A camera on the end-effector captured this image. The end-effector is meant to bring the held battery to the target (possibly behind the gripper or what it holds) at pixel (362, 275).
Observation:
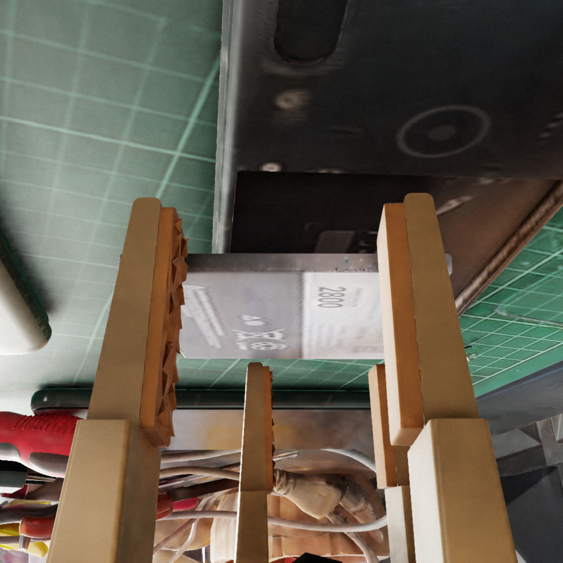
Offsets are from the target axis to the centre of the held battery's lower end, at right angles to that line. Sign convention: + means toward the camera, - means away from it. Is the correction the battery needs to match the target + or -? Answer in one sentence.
The correction is +.
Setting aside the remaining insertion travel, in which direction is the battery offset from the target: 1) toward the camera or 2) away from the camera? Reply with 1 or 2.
2
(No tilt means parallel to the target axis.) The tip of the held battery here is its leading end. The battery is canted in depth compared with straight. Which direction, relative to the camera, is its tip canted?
Toward the camera
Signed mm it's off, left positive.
18 mm
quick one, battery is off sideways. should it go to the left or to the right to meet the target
to the right
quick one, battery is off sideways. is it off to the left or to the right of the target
to the left
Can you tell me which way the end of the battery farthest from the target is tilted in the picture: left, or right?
Left
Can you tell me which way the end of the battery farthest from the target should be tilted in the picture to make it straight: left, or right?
Right
